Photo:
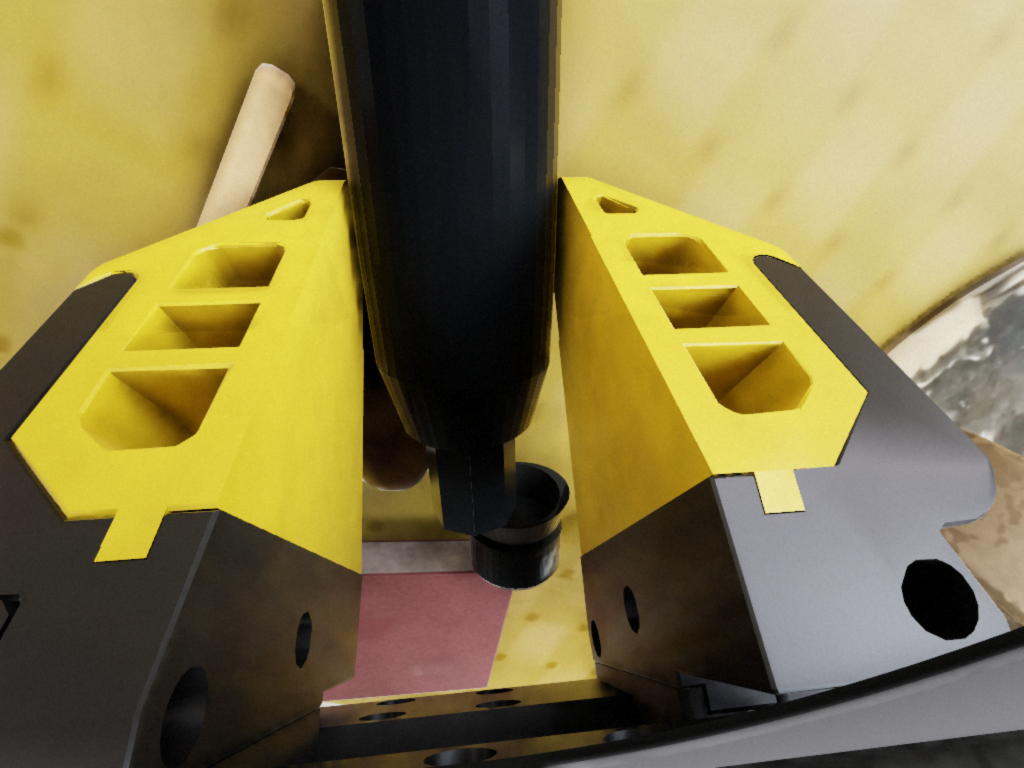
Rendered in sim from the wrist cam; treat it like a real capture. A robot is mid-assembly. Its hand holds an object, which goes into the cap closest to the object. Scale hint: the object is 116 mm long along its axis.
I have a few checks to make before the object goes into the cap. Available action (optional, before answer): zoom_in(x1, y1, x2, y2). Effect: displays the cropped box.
zoom_in(90, 180, 660, 750)
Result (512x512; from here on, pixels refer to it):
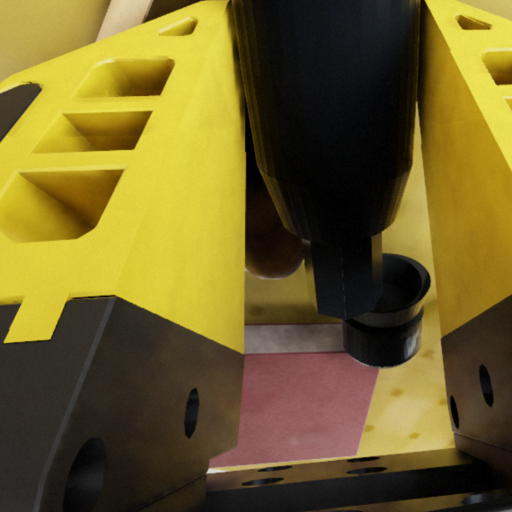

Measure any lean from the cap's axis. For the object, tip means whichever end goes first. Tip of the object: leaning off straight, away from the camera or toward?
Toward

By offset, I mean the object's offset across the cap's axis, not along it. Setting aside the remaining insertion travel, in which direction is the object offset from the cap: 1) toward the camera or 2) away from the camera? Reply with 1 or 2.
1

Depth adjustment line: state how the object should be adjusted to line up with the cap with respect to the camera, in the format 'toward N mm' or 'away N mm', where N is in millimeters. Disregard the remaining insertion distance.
away 9.0 mm

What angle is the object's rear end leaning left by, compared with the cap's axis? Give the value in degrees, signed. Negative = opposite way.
1

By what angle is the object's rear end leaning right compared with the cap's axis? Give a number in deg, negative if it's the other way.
-1

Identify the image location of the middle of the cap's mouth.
[383, 281]

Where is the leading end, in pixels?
[345, 293]

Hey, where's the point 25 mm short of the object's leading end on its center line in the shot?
[341, 208]

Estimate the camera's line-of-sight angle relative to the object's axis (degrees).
50 deg

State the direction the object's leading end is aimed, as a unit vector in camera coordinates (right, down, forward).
[0.01, 0.89, 0.45]

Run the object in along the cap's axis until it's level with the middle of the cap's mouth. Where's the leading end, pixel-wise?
[346, 305]
